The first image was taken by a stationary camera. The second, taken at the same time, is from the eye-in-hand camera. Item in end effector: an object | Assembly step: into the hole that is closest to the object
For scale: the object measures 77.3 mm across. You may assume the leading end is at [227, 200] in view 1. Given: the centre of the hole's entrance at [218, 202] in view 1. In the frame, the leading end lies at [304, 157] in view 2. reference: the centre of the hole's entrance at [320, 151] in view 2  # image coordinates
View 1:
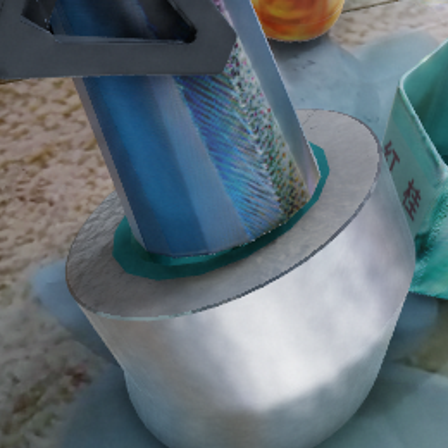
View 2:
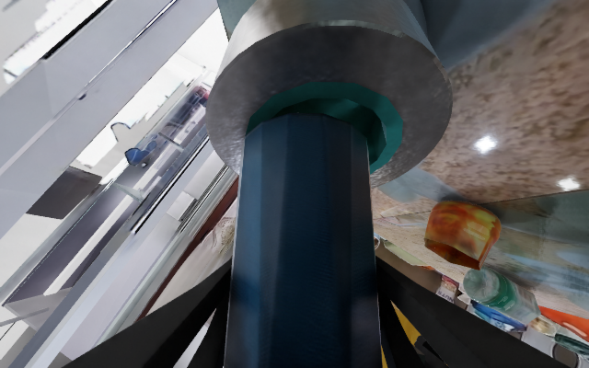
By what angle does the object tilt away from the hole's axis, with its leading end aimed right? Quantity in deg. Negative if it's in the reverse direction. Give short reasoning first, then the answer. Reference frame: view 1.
Leading end at [227, 200]
50 mm back along its center line: [179, 84]
If it were straight, that would be at [171, 89]
The difference has a component of 9.3 px right
At about 2.75 px/mm, that's 9.3 / 2.75 = 3.4 mm
Its back end leans asin(3.4 / 50) = 4° that way, so its leading end points left
=> -4
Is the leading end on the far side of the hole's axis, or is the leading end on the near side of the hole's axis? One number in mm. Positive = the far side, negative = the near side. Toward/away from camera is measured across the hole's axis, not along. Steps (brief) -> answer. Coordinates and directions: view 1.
View 1: leading end at [227, 200], hole at [218, 202]
View 2: leading end at [304, 157], hole at [320, 151]
Let g be the gap along the axis, d the offset away from view 1's camera, and s the offset to the right in view 1
s ≈ 3.3 mm
In view 1 it looks -0.9 mm out along the axis: 0.89 g + 0.46 d = -0.9
In view 2 it looks -10.6 mm across the axis (right is positive): 0.94 d - 0.33 s = -10.6
Solving: g = 4.2 mm, d = -10.1 mm
=> -10.1
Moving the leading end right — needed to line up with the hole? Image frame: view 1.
No
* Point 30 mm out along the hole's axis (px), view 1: [187, 140]
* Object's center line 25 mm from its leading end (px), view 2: [303, 193]
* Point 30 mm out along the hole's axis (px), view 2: [322, 192]
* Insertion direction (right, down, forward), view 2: [0.03, -0.87, 0.49]
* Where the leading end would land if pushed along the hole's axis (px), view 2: [304, 151]
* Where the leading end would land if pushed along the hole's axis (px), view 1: [231, 209]
